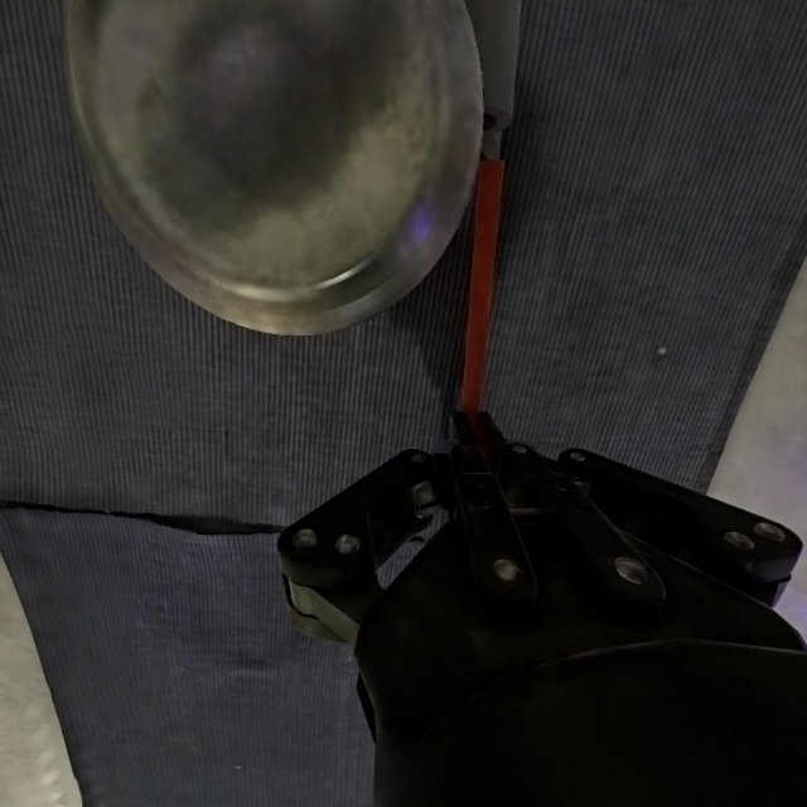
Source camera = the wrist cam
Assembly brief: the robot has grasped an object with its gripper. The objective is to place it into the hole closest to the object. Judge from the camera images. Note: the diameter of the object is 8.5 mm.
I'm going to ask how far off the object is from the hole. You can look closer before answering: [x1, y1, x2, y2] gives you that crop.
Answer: [370, 70, 570, 270]
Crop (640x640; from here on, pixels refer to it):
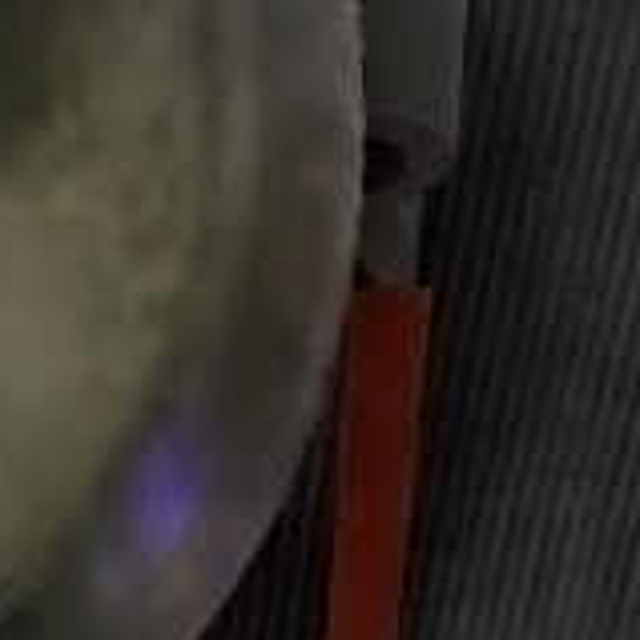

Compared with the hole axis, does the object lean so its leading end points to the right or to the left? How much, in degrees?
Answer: right, 1.3°

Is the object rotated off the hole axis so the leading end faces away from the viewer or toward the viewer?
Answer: toward

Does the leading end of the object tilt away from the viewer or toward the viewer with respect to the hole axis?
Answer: toward

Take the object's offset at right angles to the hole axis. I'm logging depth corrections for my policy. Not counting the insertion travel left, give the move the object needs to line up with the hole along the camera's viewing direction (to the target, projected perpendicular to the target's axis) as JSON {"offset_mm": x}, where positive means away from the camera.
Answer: {"offset_mm": -1.9}

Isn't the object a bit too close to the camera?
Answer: No
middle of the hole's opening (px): (343,170)
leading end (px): (391,295)
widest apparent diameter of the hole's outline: 133 px
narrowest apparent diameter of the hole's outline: 60 px
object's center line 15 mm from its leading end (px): (378,447)
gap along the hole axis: 11.4 mm
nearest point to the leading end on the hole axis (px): (337,293)
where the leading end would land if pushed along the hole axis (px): (399,172)
